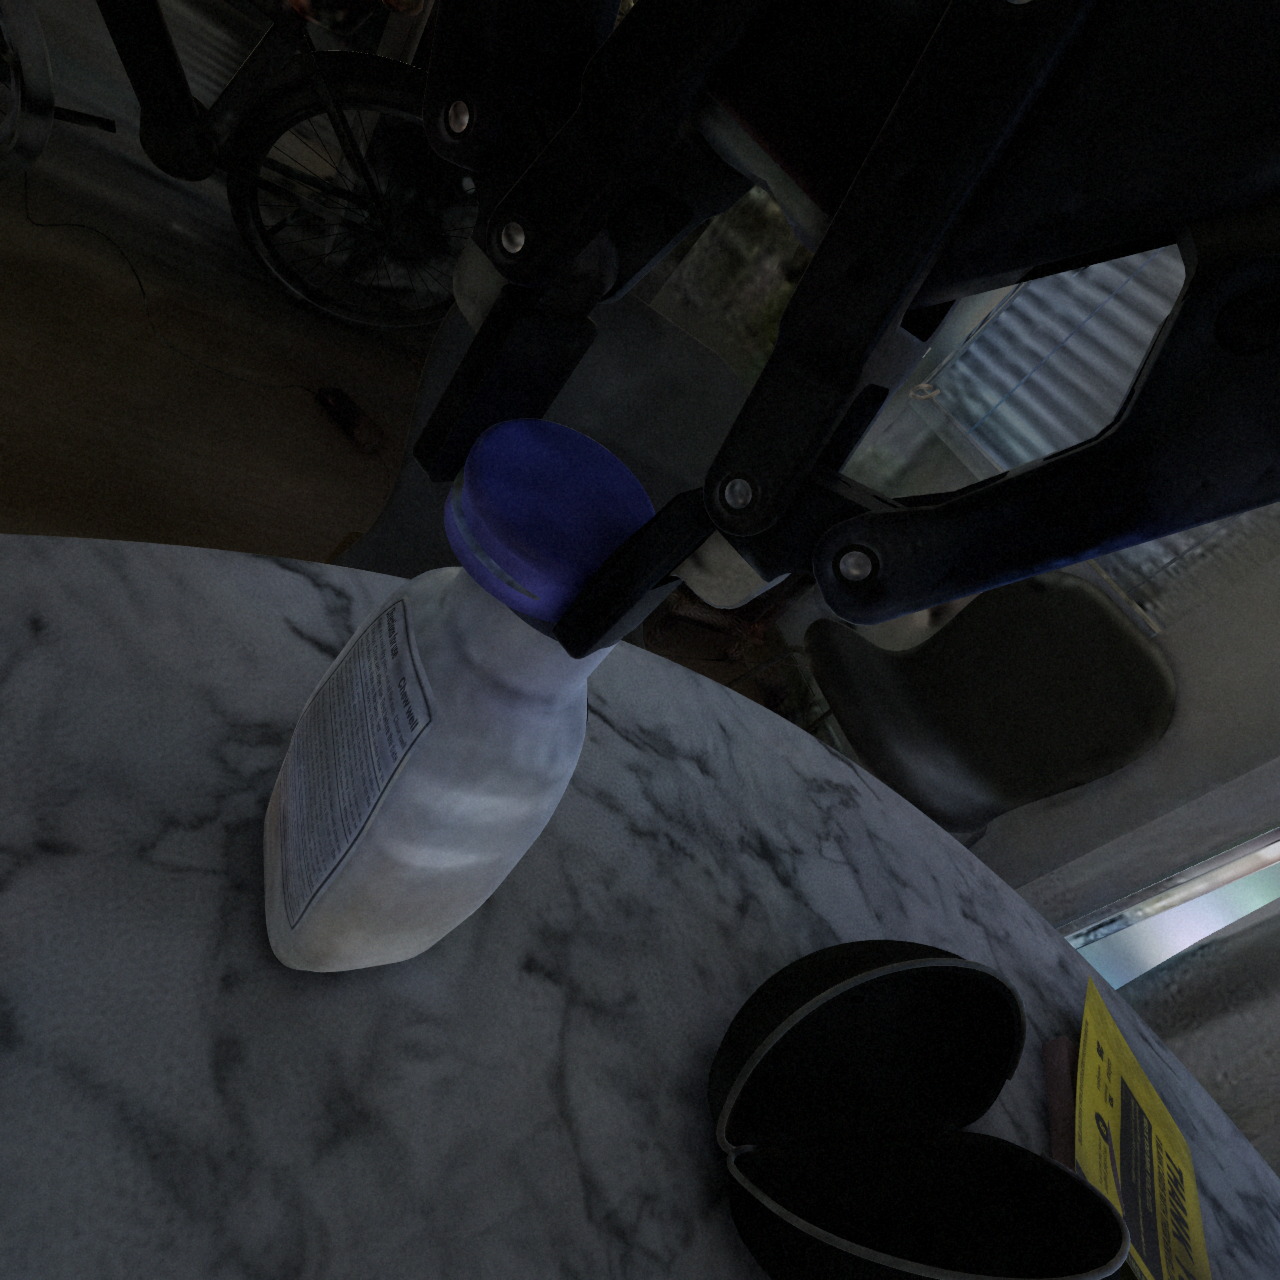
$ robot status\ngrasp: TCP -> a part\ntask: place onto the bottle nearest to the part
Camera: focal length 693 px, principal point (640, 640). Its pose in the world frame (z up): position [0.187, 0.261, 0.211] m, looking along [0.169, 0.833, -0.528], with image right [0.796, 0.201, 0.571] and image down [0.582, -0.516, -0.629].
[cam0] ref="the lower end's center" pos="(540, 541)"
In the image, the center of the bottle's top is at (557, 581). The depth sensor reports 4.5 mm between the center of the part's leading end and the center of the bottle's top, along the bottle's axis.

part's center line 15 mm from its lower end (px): (573, 490)
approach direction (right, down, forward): [-0.57, 0.63, 0.53]
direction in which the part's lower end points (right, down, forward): [-0.51, 0.54, 0.67]
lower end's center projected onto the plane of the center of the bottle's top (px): (529, 557)
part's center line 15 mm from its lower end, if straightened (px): (579, 485)

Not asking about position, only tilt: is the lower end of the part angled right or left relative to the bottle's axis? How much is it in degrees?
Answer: right, 0.9°

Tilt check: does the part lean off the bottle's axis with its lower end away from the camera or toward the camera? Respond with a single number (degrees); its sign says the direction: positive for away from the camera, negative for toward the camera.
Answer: 10.2

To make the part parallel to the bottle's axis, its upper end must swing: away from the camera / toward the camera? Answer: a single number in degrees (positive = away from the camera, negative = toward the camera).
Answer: 10.2

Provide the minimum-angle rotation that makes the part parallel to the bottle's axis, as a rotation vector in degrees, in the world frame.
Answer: [-10, 1, 0]

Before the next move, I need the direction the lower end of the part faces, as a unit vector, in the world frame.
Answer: [0.02, 0.18, -0.98]

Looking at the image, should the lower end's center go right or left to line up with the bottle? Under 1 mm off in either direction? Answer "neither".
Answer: right

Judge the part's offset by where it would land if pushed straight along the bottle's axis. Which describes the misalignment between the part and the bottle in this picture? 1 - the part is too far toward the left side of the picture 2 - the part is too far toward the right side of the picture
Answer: 1

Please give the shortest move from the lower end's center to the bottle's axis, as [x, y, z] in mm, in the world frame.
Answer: [7.4, -1.0, 0.0]

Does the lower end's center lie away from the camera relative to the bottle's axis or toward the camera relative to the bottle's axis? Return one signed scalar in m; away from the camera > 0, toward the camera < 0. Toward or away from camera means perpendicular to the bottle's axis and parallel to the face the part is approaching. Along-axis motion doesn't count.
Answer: 0.001

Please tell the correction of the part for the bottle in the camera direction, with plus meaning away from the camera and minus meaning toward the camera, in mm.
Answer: -1 mm

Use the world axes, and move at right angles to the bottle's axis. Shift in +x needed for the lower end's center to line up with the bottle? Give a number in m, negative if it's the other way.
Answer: 0.007
